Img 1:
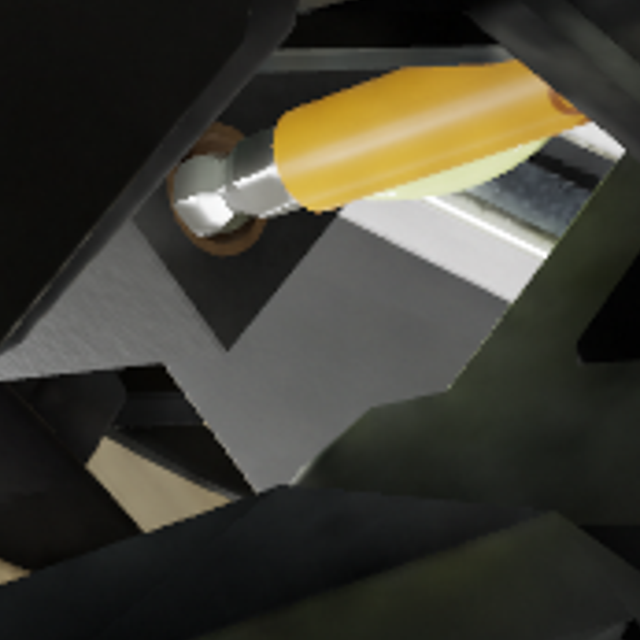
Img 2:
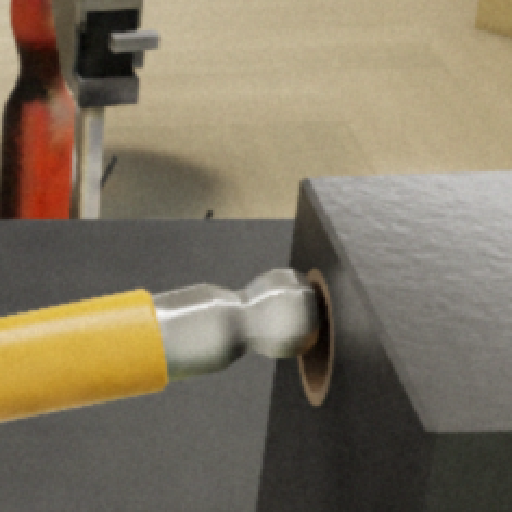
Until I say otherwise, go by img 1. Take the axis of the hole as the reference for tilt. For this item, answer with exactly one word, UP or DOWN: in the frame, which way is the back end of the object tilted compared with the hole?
UP
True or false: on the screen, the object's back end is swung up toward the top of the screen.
True
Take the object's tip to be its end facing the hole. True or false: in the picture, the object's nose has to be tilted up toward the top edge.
True
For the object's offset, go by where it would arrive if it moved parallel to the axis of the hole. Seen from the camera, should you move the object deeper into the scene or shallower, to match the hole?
Deeper
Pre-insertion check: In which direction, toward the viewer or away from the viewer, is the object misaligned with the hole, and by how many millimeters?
Toward the viewer, 3.7 mm
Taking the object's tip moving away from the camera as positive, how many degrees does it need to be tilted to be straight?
9°
